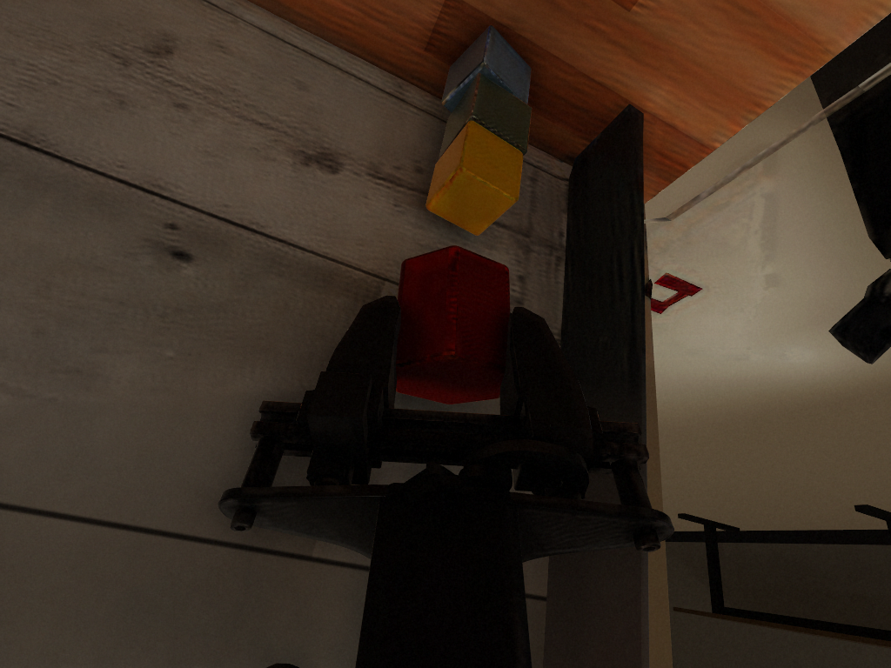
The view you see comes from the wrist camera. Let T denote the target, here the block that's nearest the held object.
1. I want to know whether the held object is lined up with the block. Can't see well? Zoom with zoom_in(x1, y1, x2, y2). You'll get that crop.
zoom_in(210, 70, 620, 480)
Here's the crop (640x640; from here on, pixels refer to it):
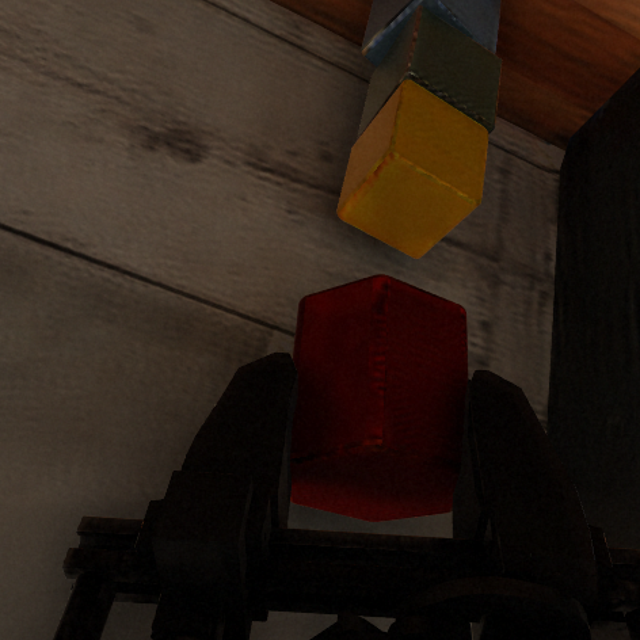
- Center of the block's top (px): [405, 212]
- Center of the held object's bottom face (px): [380, 328]
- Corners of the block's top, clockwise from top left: [388, 153], [480, 206], [419, 262], [335, 218]
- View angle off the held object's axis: 55.2°
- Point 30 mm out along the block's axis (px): [389, 302]
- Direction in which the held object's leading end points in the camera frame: [0.04, -0.88, 0.47]
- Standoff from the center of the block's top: 42 mm
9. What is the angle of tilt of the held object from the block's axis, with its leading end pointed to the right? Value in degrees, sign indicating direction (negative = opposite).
-6.4
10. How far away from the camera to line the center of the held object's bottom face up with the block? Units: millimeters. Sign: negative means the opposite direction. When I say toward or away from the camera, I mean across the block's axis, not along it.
5
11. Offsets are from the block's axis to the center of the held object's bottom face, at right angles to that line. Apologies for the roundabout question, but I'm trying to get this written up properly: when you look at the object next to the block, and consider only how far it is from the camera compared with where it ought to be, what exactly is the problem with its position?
It's too close to the camera
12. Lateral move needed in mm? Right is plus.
1 mm
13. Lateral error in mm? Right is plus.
-1 mm
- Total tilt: 6.5°
